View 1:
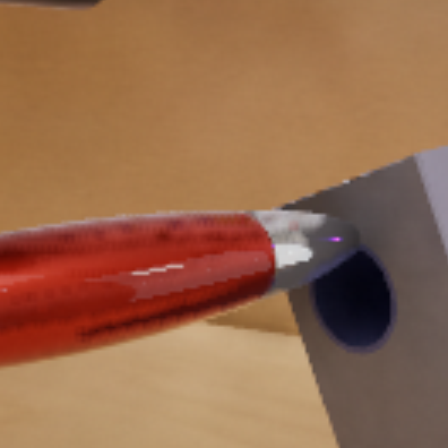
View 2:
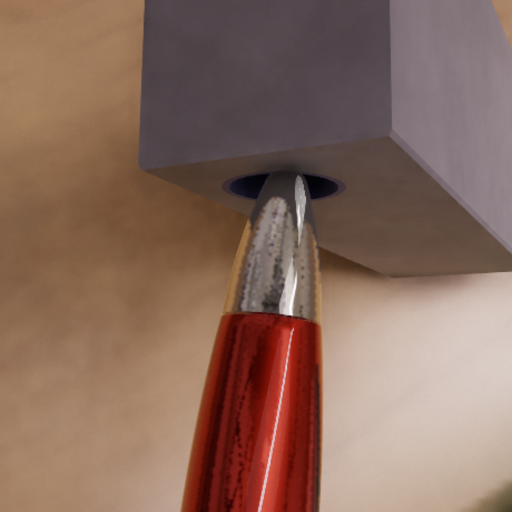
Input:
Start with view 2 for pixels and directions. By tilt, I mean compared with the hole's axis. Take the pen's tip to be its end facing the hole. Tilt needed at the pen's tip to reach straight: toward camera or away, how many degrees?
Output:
Toward, 2°
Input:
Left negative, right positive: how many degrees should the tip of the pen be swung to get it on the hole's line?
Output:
-5°
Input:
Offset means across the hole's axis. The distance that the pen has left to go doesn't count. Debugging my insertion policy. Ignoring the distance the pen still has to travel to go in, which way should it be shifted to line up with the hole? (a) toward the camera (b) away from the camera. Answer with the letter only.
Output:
b
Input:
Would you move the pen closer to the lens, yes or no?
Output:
No
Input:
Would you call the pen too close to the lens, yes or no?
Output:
Yes
